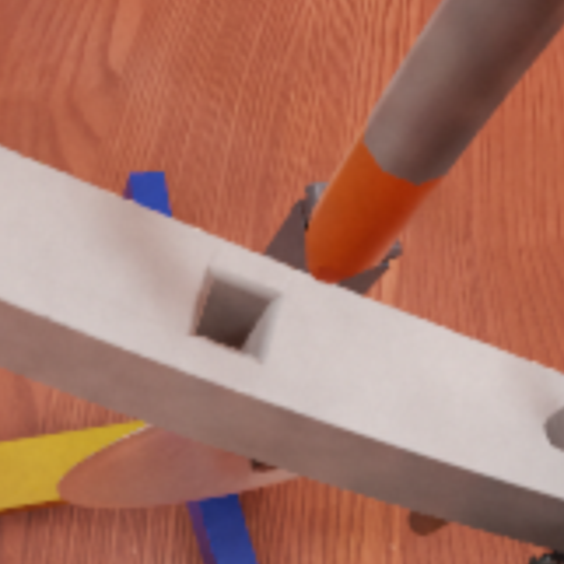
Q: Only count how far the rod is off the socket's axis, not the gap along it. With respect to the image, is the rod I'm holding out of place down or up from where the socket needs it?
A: down

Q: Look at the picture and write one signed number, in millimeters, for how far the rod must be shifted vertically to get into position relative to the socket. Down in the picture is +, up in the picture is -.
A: -6.7 mm

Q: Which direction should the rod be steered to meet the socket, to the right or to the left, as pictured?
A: It should be steered to the left.
